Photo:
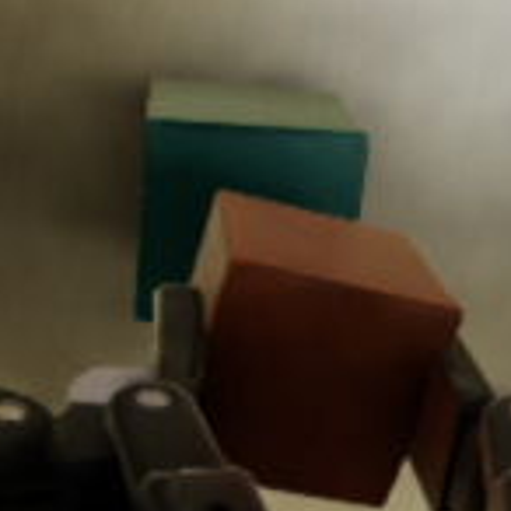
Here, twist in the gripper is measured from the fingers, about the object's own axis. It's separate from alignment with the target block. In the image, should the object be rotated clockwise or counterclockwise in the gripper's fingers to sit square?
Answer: counterclockwise
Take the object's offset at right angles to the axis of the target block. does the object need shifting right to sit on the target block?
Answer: no
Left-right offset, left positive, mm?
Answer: -3.7 mm
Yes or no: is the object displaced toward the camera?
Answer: No
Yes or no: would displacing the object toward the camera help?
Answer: Yes
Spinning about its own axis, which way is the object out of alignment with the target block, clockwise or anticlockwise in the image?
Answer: It's out clockwise.
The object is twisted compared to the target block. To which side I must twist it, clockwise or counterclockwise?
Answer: Counterclockwise
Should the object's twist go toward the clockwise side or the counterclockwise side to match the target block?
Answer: counterclockwise
